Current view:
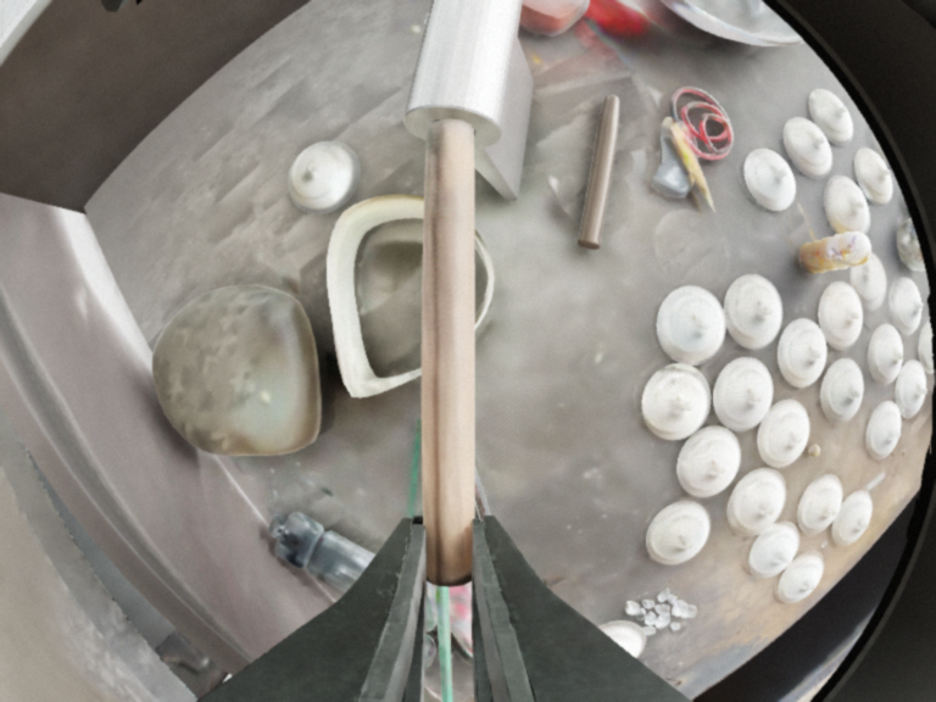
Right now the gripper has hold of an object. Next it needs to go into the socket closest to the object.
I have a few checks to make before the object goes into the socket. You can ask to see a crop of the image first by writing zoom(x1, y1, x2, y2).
zoom(330, 70, 590, 330)
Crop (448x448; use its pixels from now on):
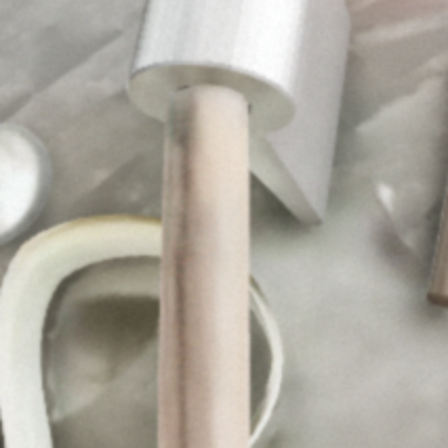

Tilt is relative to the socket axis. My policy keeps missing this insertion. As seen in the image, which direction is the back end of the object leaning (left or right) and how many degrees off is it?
Right, 8 degrees
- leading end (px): (206, 105)
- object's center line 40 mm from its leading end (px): (203, 394)
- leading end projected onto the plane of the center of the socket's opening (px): (211, 80)

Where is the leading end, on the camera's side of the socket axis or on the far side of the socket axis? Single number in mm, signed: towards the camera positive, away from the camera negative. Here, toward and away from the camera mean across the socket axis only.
+8

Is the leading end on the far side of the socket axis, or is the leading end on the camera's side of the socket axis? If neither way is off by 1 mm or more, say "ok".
camera's side
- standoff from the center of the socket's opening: 4 mm
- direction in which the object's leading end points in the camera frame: [0.00, -1.00, 0.05]

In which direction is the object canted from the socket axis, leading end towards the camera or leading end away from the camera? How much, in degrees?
away, 7 deg

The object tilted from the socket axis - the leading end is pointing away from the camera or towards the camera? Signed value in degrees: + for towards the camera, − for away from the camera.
-7
